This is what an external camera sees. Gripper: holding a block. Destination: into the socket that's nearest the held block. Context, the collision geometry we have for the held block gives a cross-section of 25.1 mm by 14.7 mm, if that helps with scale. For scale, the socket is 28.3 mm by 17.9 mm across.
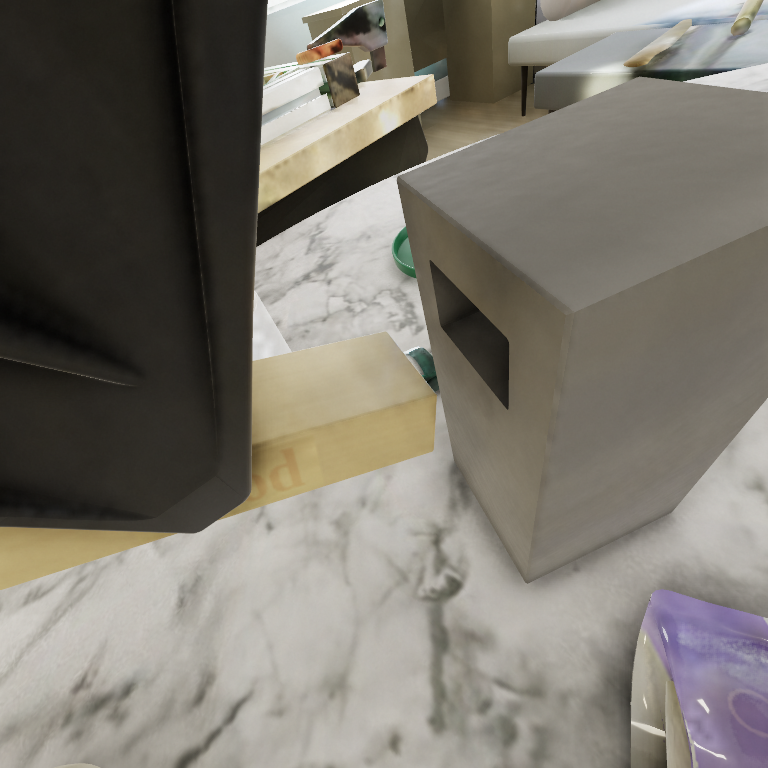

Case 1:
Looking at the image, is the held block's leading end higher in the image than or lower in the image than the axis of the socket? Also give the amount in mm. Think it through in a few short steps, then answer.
Leading end at [409, 387], socket at [467, 331]
Gap along the axis ≈ 13.3 mm
Pushed straight in, it lands at [466, 361]
Its miss has a component of 27.0 px down in the image
Scale that way ≈ 4.97 px/mm
Offset = 27.0 / 4.97 = 5.4 mm
Answer: lower, 5.4 mm

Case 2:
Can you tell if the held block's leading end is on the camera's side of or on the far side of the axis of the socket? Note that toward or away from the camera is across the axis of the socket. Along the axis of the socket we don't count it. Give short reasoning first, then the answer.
Leading end at [409, 387], socket at [467, 331]
Gap along the axis ≈ 13.3 mm
Pushed straight in, it lands at [466, 361]
Its miss has a component of 12.6 px away from the camera
Scale that way ≈ 1.49 px/mm
Offset = 12.6 / 1.49 = 8.5 mm
Answer: far side

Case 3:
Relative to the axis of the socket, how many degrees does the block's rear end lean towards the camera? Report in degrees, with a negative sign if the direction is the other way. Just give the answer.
11

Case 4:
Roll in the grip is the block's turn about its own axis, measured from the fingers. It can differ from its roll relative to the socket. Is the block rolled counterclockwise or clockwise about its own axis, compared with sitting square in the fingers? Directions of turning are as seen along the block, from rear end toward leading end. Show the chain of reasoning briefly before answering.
Across its leading end, its midline runs from [409, 358] to [409, 413]
Square in the fingers, that would run from [411, 360] to [407, 410]
So it's rolled about 8° counterclockwise
Answer: counterclockwise

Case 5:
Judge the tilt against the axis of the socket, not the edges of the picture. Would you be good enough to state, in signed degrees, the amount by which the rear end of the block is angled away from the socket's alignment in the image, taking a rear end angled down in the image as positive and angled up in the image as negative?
-9°

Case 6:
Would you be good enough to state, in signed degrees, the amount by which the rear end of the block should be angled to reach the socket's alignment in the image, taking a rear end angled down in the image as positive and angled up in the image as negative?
+9°

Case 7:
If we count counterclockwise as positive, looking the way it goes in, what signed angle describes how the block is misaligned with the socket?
7°

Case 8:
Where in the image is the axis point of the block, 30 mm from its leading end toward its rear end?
[264, 426]

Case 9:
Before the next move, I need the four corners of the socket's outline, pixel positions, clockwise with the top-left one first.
[428, 258], [509, 340], [508, 411], [440, 326]

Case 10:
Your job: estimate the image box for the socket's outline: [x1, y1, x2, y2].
[428, 258, 509, 411]

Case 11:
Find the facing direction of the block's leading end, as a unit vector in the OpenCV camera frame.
[0.94, -0.24, 0.25]

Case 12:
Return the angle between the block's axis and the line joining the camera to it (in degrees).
72 degrees

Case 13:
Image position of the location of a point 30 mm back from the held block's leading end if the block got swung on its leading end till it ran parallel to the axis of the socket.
[277, 446]

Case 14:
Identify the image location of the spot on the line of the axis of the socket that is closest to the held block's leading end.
[403, 360]
